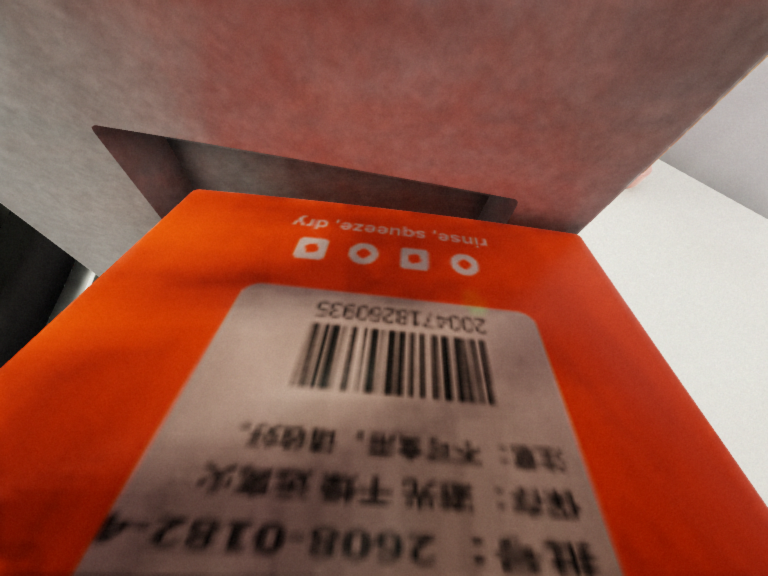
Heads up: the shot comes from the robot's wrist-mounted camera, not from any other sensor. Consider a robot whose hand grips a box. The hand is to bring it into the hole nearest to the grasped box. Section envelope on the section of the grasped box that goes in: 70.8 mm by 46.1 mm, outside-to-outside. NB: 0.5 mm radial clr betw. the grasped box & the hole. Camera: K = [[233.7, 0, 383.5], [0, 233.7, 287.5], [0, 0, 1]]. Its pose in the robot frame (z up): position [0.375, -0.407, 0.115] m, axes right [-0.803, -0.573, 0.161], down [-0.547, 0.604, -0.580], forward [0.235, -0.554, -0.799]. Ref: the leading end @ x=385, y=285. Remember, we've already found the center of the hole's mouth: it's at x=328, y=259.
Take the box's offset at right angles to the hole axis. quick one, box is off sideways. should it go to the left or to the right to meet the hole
to the left
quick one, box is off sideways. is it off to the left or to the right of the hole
to the right
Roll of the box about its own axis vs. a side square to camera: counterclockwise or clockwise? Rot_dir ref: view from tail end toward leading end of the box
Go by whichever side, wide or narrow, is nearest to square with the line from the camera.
Clockwise
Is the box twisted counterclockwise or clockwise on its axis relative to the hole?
Counterclockwise
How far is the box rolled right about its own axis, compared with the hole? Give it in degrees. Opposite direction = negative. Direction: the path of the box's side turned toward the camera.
-2
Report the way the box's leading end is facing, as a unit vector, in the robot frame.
[0.52, -0.85, -0.03]
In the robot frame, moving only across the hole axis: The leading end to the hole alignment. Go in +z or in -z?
+z
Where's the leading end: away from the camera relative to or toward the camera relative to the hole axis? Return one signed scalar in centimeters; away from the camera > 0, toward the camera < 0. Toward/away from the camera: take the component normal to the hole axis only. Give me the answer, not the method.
0.28
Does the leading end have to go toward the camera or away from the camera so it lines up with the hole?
Toward
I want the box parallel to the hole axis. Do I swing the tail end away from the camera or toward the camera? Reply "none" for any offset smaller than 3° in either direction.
none
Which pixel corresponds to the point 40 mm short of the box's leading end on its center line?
x=369, y=492
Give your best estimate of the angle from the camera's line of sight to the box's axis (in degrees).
51°
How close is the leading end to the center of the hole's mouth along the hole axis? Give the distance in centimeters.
0.26 cm
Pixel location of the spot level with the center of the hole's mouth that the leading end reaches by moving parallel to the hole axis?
x=385, y=277
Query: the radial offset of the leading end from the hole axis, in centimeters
1.54 cm
